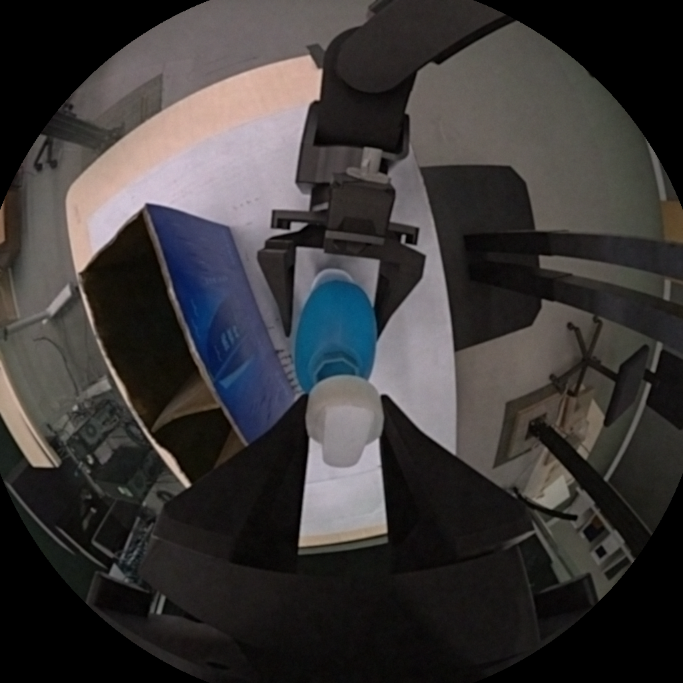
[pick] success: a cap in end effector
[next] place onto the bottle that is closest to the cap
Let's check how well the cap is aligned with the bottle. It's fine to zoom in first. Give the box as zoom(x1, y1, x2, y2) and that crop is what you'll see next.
zoom(270, 310, 430, 470)
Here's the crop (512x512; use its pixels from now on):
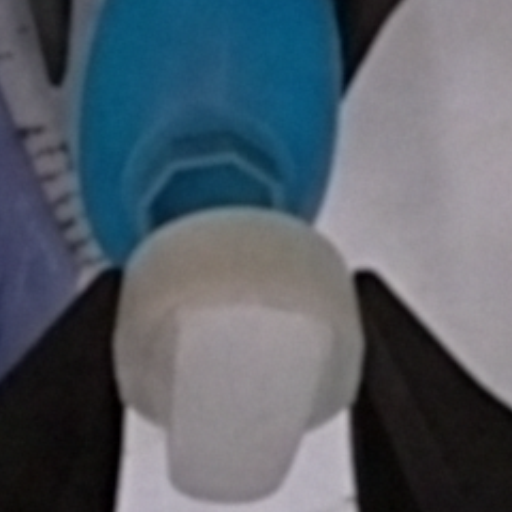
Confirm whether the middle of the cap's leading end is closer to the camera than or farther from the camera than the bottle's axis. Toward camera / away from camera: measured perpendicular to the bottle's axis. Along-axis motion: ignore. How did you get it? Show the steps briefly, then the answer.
Leading end at (237, 296), bottle at (213, 224)
Gap along the axis ≈ 26.6 mm
Pushed straight on, it lands at (226, 209)
Its miss has a component of 13.2 px closer to the camera
Scale that way ≈ 5.28 px/mm
Offset = 13.2 / 5.28 = 2.5 mm
Answer: closer
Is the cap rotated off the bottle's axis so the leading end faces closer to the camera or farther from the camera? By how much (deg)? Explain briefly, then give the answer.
If it were straight, the cap would be seen about 33° from end-on
It's seen about 45° from end-on
Its back end leans 45 - 33 = 12° farther from the camera, so its leading end points closer to the camera
Answer: closer, 12°
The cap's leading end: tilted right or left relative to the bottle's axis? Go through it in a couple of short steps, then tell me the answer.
Leading end at (237, 296)
20 mm back along its center line: (238, 412)
If it were straight, that would be at (250, 388)
The difference has a component of 14.6 px left
At about 8.5 px/mm, that's 14.6 / 8.5 = 1.7 mm
Its back end leans asin(1.7 / 20) = 5° that way, so its leading end points right
Answer: right
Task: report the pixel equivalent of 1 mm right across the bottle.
6.0
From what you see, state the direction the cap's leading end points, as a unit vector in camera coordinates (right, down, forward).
[0.01, -0.52, 0.86]
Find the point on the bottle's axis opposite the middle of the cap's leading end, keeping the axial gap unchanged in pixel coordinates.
(222, 313)
